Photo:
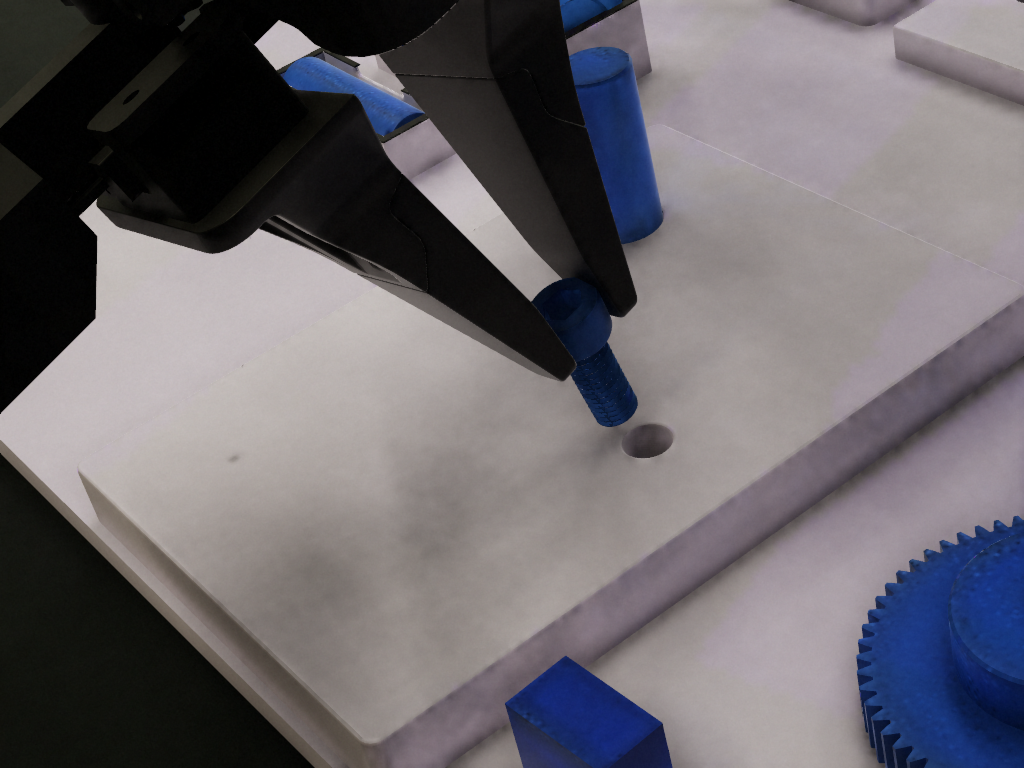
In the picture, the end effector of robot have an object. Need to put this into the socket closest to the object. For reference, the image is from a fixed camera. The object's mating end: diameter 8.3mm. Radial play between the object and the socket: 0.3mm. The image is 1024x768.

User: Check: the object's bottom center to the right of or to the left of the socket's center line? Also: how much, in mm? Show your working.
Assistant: Bottom at (617, 410), socket at (647, 440)
Gap along the axis ≈ 4.2 mm
Pushed straight in, it lands at (621, 428)
Its miss has a component of 23.4 px to the left
Scale that way ≈ 5.63 px/mm
Offset = 23.4 / 5.63 = 4.2 mm
So: left, 4.2 mm

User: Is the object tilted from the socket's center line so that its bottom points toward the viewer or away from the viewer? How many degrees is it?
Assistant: away, 8 deg

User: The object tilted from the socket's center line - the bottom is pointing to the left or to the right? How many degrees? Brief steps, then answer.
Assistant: Bottom at (617, 410)
20 mm back along its center line: (577, 335)
If it were straight, that would be at (597, 319)
The difference has a component of 22.8 px to the left
At about 5.84 px/mm, that's 22.8 / 5.84 = 3.9 mm
Its back end leans asin(3.9 / 20) = 11° that way, so its bottom points to the right
So: right, 11 deg

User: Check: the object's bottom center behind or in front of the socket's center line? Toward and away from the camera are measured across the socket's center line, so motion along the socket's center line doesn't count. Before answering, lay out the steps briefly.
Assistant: Bottom at (617, 410), socket at (647, 440)
Gap along the axis ≈ 4.2 mm
Pushed straight in, it lands at (621, 428)
Its miss has a component of 16.9 px away from the viewer
Scale that way ≈ 3.49 px/mm
Offset = 16.9 / 3.49 = 4.8 mm
So: behind

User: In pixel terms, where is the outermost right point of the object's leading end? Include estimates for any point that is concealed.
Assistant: (639, 402)

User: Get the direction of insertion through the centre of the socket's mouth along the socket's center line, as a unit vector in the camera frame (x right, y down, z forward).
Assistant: [0.20, 0.78, 0.59]

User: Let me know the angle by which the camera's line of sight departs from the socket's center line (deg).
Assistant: 51 deg

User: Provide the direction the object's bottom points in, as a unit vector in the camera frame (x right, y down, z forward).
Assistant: [0.37, 0.64, 0.67]
